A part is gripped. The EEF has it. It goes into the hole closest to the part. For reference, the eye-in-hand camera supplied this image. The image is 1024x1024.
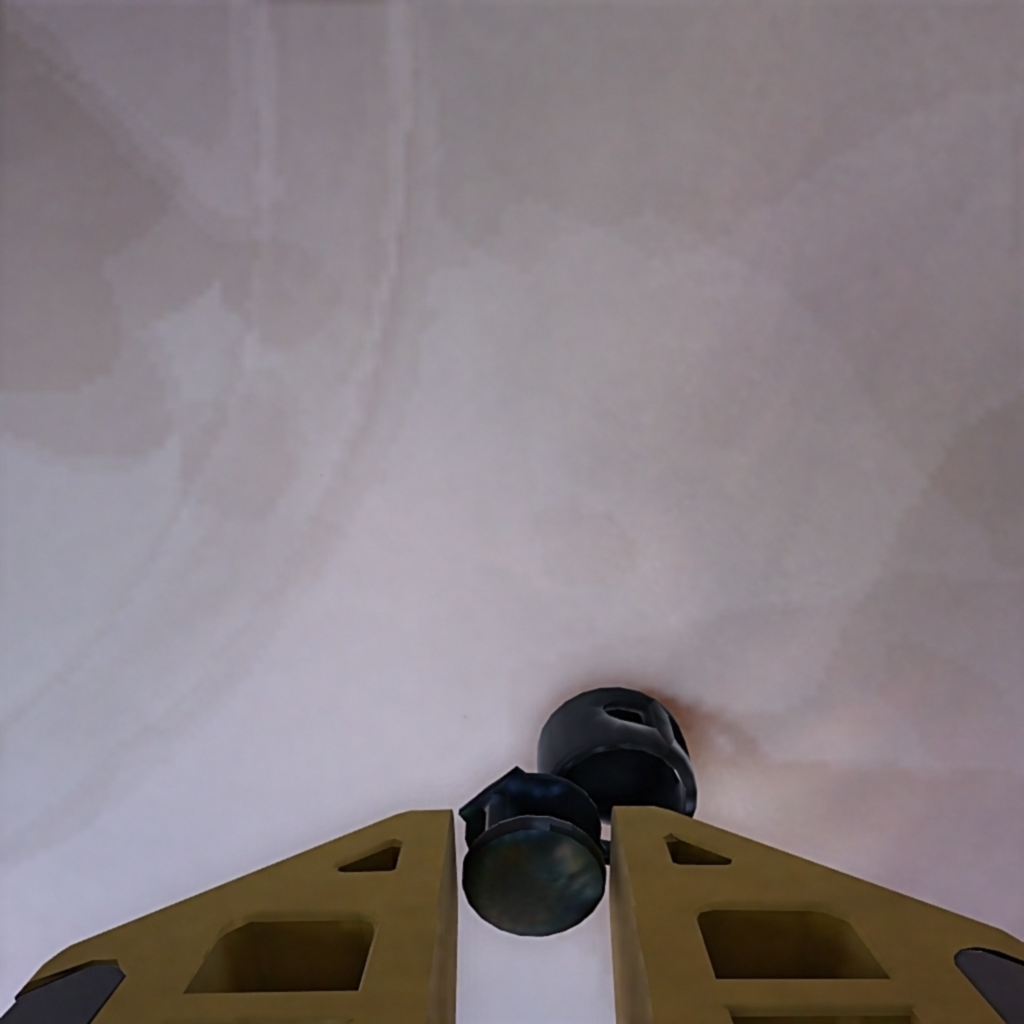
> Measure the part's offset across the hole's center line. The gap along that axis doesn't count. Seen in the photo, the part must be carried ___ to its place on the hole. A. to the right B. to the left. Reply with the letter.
A
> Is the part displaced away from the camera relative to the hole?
No
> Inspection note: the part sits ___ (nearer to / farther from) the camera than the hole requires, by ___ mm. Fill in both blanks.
Nearer to, 2.5 mm
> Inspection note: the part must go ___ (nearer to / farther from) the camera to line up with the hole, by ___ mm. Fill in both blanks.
Farther from, 2.5 mm
